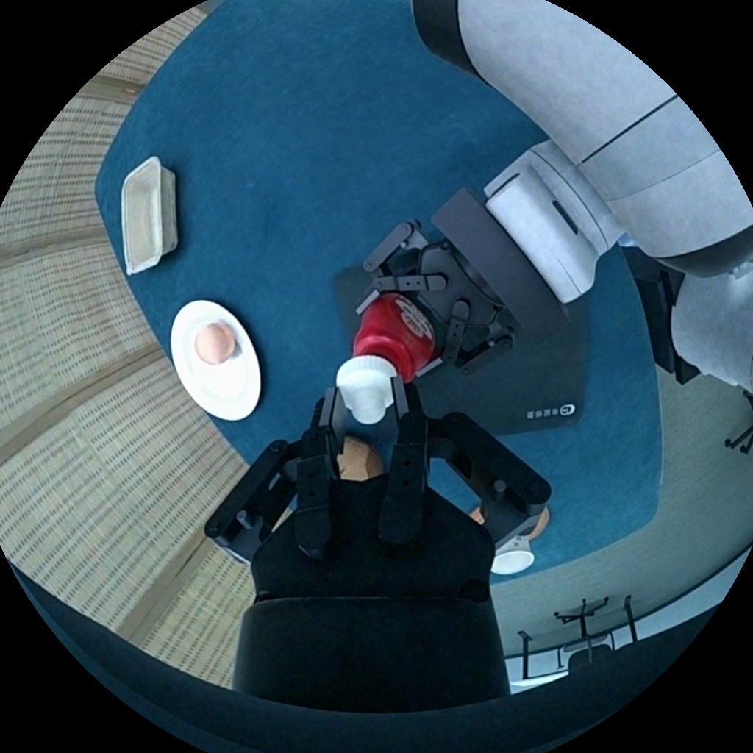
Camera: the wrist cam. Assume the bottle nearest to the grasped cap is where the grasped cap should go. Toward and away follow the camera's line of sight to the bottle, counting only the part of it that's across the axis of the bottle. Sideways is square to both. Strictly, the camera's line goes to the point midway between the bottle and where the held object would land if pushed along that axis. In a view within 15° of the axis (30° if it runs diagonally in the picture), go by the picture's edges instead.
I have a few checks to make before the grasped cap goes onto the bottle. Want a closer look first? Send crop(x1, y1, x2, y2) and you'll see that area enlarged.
crop(310, 310, 430, 430)
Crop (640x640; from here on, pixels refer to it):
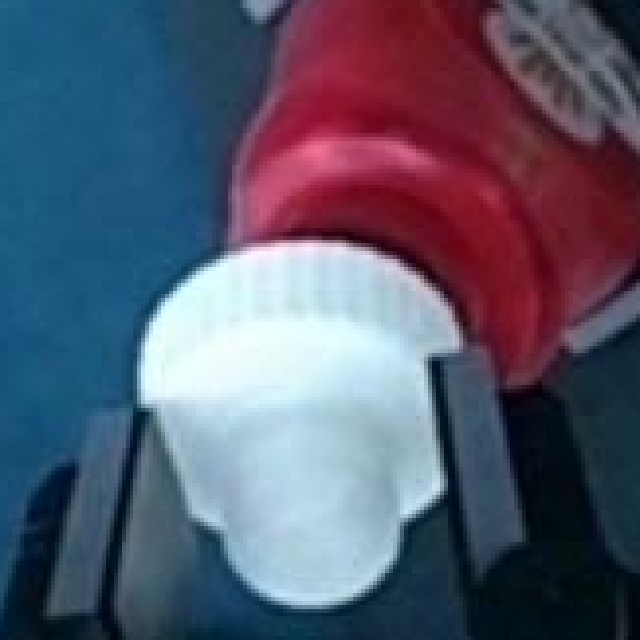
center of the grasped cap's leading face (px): (303, 365)
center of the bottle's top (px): (355, 324)
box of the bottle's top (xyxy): [242, 213, 470, 429]
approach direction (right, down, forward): [0.23, -0.40, 0.89]
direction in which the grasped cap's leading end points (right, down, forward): [-0.06, -0.68, 0.73]
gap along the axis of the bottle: 13 mm
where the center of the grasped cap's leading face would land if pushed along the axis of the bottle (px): (329, 324)
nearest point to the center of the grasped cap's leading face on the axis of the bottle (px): (330, 366)
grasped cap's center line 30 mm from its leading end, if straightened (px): (228, 484)
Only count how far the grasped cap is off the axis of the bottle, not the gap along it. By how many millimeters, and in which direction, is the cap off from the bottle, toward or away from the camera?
2 mm away from the camera
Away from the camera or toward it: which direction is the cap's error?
Away from the camera.
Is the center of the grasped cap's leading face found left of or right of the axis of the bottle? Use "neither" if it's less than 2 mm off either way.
left
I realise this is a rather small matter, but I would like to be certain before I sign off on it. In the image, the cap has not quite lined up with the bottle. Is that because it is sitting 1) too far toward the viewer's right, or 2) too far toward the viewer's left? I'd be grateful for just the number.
2
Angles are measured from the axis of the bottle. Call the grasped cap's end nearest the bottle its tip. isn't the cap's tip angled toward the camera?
yes
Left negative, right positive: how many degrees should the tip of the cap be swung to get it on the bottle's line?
23°
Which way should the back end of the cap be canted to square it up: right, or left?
It should be canted left.
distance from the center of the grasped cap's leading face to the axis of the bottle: 3 mm
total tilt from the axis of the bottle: 25°
